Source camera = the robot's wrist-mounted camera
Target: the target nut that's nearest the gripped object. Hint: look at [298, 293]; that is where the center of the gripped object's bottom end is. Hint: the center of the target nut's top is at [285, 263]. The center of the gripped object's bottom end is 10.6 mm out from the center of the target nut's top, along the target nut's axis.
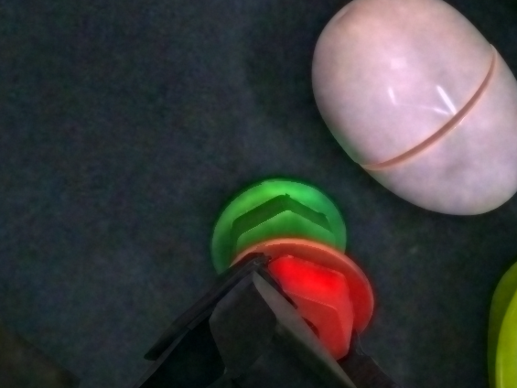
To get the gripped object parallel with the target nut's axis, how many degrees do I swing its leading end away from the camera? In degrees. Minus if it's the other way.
11
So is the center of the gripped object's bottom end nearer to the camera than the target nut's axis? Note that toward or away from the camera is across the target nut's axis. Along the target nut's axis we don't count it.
no
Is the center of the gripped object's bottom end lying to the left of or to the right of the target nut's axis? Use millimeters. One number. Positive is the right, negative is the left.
0.5
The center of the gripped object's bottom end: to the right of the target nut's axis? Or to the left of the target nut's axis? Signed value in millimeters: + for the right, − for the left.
0.5
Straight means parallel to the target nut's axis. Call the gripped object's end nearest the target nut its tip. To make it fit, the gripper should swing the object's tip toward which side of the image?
Left
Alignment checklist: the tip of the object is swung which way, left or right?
right
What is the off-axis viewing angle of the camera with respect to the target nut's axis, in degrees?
26°
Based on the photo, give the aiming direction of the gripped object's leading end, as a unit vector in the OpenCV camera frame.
[0.16, -0.60, 0.78]
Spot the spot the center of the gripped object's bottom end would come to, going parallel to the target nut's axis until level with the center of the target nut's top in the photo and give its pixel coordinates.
[291, 273]
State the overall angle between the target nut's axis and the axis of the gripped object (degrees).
24°
